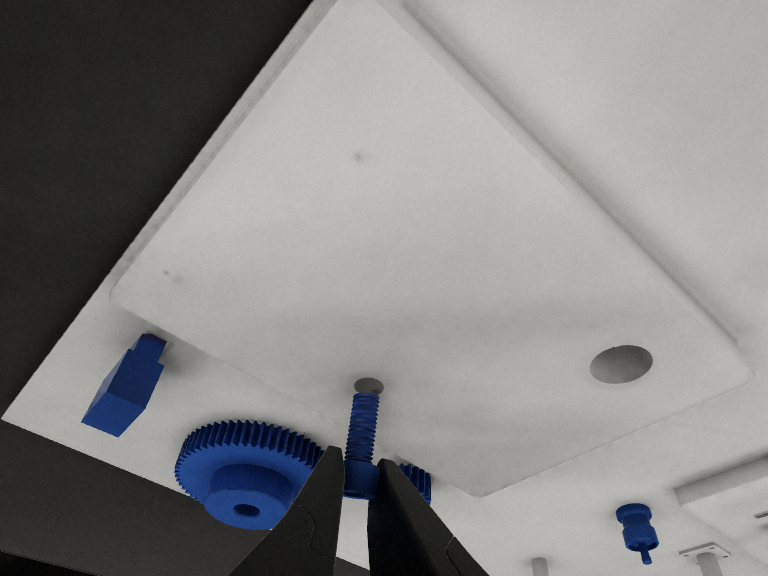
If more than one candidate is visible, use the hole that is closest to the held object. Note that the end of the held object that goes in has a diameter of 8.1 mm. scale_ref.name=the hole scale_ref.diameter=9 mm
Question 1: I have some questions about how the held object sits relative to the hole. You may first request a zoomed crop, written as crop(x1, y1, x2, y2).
crop(250, 370, 410, 530)
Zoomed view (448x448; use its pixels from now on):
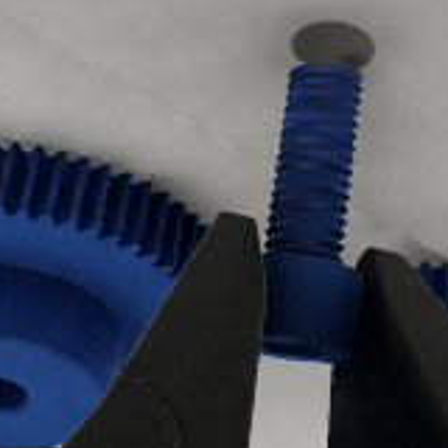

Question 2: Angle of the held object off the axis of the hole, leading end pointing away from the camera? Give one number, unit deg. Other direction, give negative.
-18

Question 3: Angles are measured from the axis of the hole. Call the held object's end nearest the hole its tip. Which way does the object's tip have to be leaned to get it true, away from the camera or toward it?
Away

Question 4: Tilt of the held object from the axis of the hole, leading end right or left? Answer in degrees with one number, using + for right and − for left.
2

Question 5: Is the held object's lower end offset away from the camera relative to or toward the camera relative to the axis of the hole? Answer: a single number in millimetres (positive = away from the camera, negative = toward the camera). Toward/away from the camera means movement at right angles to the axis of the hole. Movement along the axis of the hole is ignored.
0.2

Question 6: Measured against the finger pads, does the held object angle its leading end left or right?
left
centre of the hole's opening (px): (333, 48)
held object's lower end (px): (326, 76)
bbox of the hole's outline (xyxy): [292, 22, 374, 73]
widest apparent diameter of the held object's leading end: 75 px
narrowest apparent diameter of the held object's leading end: 24 px
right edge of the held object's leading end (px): (364, 81)
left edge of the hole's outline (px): (292, 44)
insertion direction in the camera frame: [0.06, -0.67, 0.74]
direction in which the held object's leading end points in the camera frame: [0.11, -0.86, 0.50]
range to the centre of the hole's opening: 17.2 cm
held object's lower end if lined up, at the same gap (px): (330, 75)
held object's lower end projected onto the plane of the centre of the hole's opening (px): (329, 49)
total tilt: 18°
